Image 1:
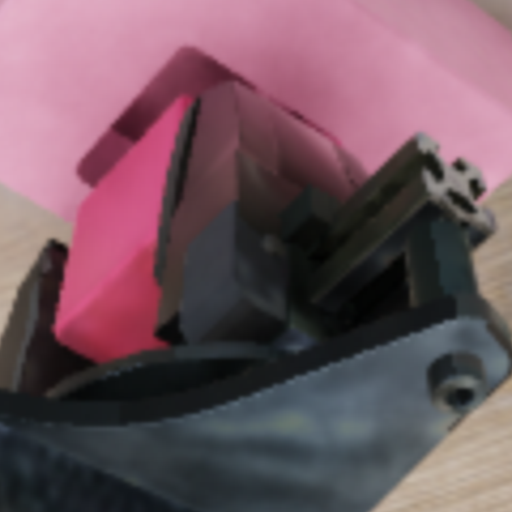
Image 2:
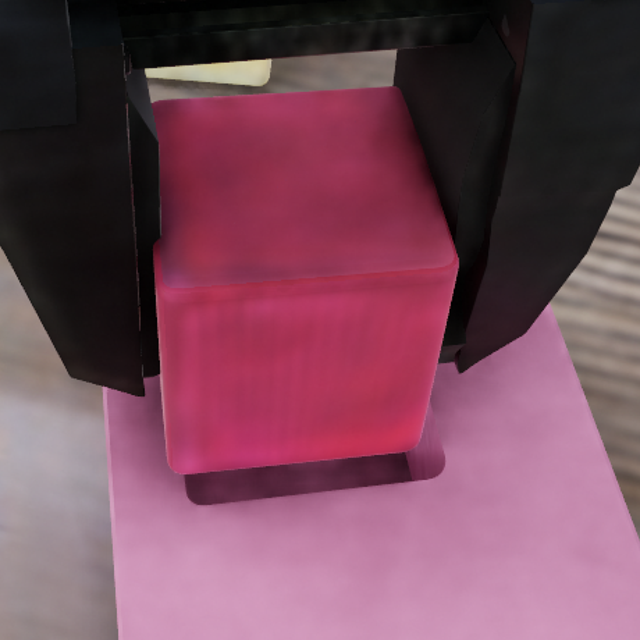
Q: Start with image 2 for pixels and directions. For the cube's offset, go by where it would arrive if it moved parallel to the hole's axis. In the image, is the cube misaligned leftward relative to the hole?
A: Yes

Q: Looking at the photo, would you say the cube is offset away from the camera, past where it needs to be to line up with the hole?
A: No

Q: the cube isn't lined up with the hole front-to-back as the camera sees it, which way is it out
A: forward, toward the camera

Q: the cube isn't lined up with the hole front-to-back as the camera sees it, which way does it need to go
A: back, away from the camera
